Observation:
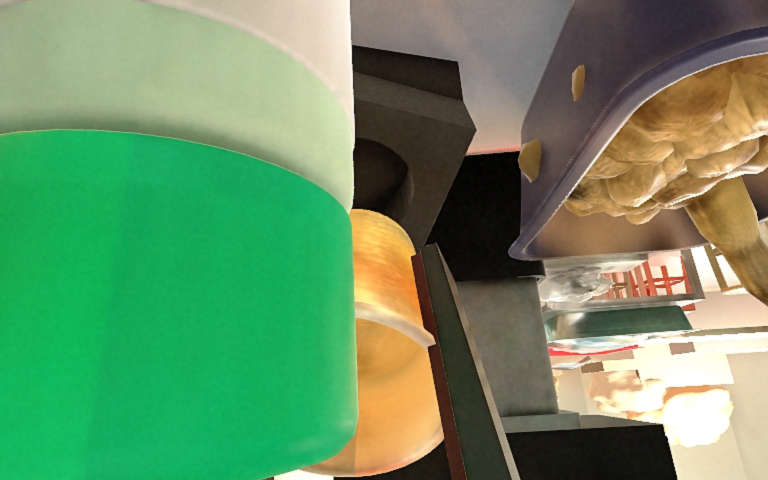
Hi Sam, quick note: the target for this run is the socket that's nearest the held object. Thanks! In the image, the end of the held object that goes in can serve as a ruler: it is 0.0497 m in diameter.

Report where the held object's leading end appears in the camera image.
(358, 259)
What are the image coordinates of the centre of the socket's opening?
(353, 192)
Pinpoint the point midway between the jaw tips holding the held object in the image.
(336, 293)
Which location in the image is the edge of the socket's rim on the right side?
(413, 193)
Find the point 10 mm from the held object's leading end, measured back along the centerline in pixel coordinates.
(356, 273)
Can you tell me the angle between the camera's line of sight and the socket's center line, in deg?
34
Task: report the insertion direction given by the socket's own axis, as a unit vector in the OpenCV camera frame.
[-0.05, -0.64, 0.77]
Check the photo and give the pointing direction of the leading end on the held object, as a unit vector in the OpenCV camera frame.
[0.01, -0.47, 0.88]
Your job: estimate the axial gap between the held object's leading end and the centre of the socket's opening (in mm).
40.4
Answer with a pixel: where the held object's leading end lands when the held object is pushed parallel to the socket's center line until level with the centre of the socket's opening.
(357, 201)
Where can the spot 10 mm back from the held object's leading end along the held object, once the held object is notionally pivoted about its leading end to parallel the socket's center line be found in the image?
(358, 277)
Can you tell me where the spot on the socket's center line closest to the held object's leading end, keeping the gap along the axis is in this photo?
(353, 250)
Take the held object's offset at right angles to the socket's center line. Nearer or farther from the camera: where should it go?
nearer
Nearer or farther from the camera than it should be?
farther
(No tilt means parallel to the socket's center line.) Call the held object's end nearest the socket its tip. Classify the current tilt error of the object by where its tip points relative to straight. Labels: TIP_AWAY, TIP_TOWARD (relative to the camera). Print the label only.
TIP_AWAY
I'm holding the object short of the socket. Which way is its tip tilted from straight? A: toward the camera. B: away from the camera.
B
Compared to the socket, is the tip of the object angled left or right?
Right.
